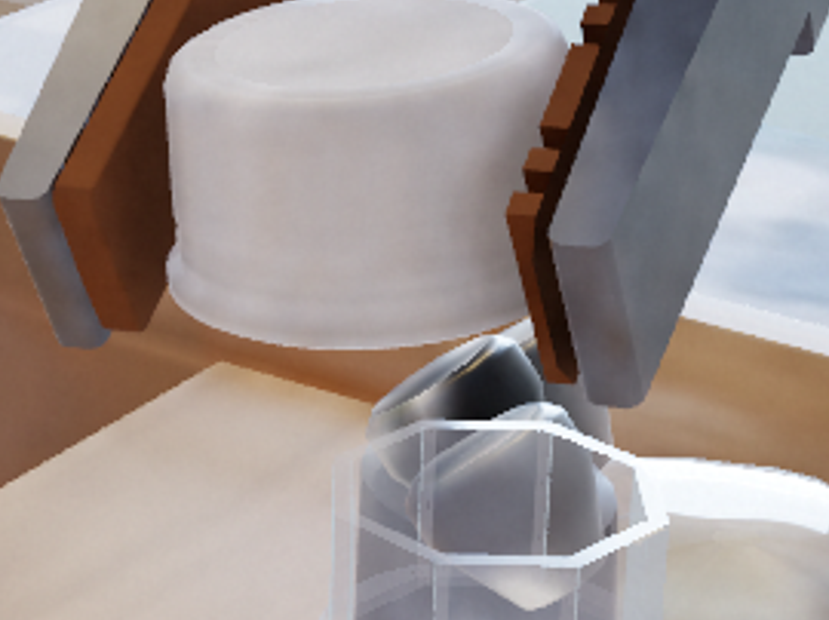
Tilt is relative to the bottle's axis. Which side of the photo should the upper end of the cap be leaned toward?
The right.
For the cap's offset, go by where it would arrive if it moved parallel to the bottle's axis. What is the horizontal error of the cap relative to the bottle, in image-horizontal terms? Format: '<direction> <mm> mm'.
left 8.8 mm
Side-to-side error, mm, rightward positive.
-8.8 mm
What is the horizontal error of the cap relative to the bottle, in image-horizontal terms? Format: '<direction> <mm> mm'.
left 8.8 mm
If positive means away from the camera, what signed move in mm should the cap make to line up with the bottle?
-5.3 mm
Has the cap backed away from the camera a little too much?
Yes
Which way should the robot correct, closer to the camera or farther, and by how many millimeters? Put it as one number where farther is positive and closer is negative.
-5.3 mm
